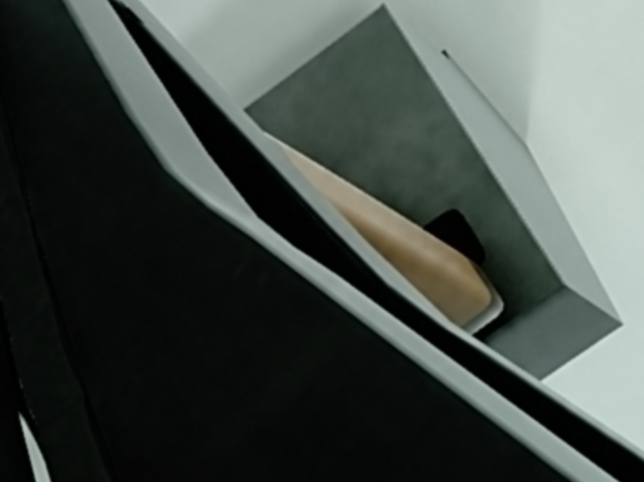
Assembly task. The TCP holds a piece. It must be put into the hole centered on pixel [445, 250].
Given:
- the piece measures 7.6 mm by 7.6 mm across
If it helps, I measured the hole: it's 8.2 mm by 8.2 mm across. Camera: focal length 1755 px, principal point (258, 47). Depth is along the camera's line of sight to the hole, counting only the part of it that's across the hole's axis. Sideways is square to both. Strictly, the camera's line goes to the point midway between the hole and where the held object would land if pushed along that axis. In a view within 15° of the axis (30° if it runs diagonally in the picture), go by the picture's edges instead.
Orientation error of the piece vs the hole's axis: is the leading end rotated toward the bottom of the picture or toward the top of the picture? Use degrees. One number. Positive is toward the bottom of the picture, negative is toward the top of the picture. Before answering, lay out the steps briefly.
Leading end at (466, 302)
10 mm back along its center line: (437, 286)
If it were straight, that would be at (435, 285)
The difference has a component of 0.1 px toward the bottom of the picture
At about 9.02 px/mm, that's 0.1 / 9.02 = 0.0 mm
Its tail end leans asin(0.0 / 10) = 0° that way
Answer: 0
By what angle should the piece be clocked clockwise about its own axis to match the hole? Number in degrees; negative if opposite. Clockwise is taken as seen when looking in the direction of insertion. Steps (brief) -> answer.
Across its leading end, its midline runs from (441, 321) to (492, 283)
Matched to the hole, that would run from (440, 320) to (493, 284)
So it's rolled about 2° anticlockwise
Answer: +2
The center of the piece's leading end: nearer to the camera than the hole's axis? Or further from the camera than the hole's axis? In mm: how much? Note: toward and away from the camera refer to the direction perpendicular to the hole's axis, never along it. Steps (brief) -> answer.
Leading end at (466, 302), hole at (445, 250)
Gap along the axis ≈ 3.5 mm
Pushed straight in, it lands at (477, 308)
Its miss has a component of 56.5 px nearer to the camera
Scale that way ≈ 7.83 px/mm
Offset = 56.5 / 7.83 = 7.2 mm
Answer: nearer, 7.2 mm
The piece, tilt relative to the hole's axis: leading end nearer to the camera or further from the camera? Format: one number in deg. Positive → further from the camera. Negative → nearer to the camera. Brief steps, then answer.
If it were straight, the piece would be seen about 23° from end-on
It's seen about 22° from end-on
Its tail end leans 23 - 22 = 1° nearer to the camera, so its leading end points further from the camera
Answer: +1
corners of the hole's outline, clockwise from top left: (401, 242), (456, 204), (490, 258), (434, 297)
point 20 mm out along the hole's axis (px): (380, 210)
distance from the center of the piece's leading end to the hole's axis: 8.2 mm
